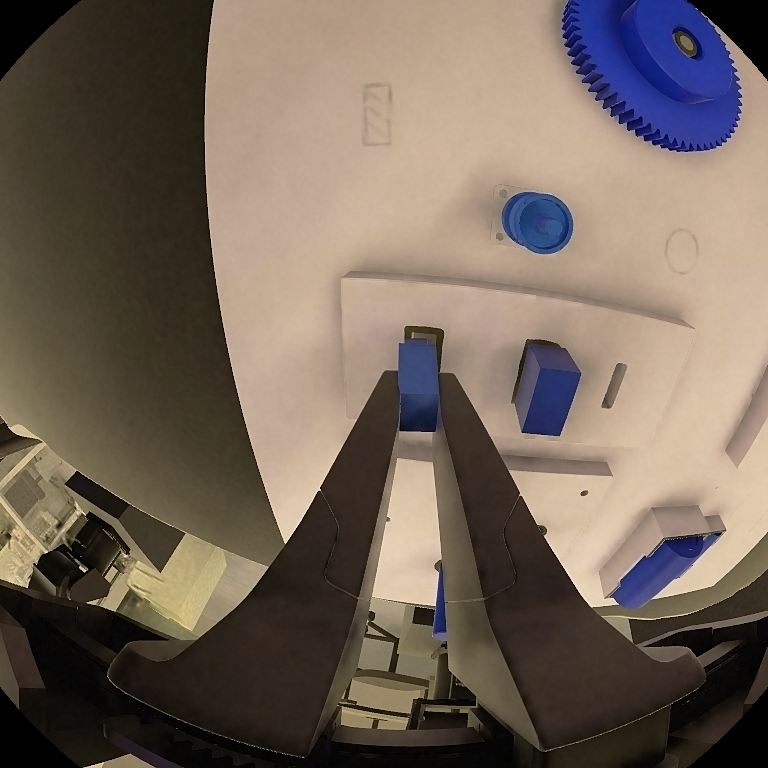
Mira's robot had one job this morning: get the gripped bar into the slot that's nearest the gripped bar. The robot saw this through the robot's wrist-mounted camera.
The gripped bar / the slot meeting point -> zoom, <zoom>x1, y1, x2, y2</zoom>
<zoom>310, 280, 490, 460</zoom>
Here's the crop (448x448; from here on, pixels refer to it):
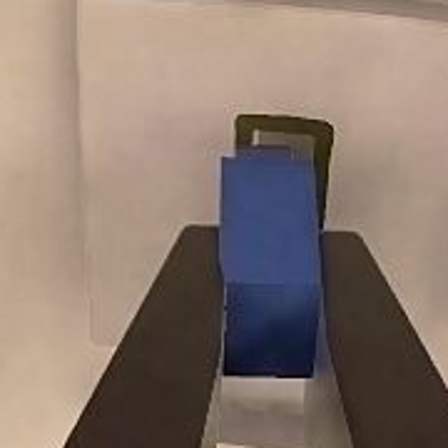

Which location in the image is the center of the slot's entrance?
(278, 206)

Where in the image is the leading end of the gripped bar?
(261, 218)

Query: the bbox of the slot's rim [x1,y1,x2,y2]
[243, 129, 316, 276]

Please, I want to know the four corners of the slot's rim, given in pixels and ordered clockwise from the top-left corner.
(252, 129), (316, 135), (302, 276), (243, 270)

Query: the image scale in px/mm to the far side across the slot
7.3

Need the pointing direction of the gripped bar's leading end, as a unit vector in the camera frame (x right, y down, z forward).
[0.05, -0.42, 0.90]

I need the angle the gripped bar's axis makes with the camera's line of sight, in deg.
22

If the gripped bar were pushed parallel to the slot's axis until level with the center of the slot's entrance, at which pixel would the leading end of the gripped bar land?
(264, 201)

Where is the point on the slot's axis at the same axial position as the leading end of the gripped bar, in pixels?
(275, 223)

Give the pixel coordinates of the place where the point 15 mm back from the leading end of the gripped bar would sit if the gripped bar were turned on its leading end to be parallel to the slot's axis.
(245, 287)

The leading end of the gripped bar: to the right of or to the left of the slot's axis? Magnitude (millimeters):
1.8 mm left

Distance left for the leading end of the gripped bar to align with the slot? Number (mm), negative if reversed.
-1.8

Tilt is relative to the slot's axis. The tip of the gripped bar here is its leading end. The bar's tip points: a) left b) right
a

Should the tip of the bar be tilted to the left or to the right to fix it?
The tip should be tilted to the right.

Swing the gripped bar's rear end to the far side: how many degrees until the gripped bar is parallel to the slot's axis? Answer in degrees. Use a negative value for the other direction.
7

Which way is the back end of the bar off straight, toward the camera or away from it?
Toward the camera, by 7°.

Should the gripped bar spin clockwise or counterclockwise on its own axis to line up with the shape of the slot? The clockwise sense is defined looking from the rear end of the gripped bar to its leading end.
clockwise

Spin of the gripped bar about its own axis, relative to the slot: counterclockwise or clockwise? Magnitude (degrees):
3 degrees counterclockwise

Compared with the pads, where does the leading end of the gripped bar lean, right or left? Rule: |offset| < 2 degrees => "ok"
ok
